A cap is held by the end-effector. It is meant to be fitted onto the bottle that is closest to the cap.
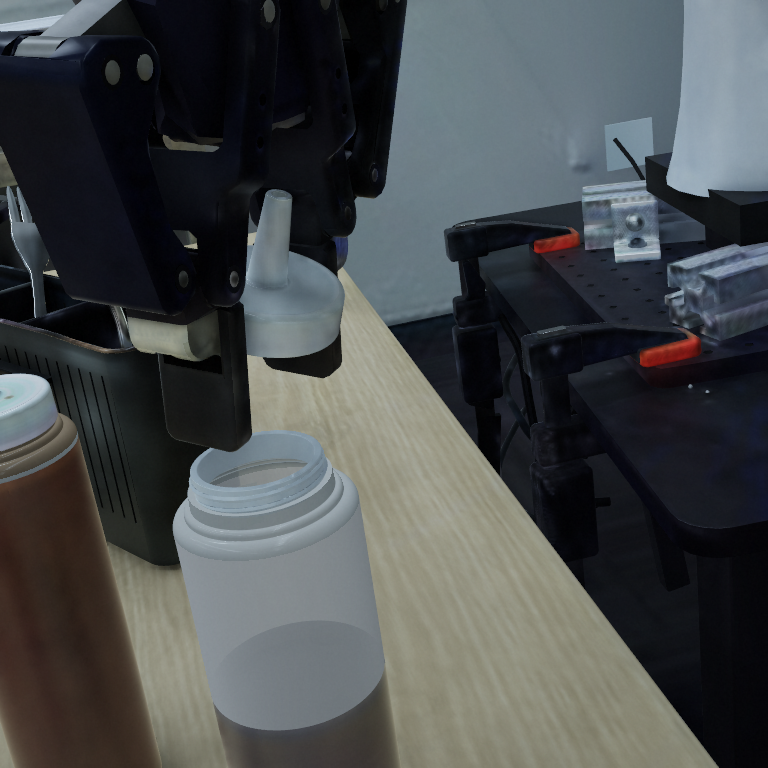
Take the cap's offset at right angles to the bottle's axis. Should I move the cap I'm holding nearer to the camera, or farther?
I should move it nearer.
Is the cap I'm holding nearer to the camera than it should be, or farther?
It's farther than it should be.
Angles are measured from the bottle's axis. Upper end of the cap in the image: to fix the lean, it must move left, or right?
left
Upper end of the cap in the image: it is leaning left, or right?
right
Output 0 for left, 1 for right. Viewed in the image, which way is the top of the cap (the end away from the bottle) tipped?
1
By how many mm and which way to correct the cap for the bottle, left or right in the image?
8.0 mm left
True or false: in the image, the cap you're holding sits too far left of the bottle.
False
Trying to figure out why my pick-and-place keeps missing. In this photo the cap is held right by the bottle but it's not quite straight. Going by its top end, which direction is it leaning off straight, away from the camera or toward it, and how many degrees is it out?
Toward the camera, 12°
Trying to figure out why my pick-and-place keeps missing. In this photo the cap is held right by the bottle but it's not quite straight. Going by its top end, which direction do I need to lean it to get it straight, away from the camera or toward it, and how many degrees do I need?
Away from the camera, 12°
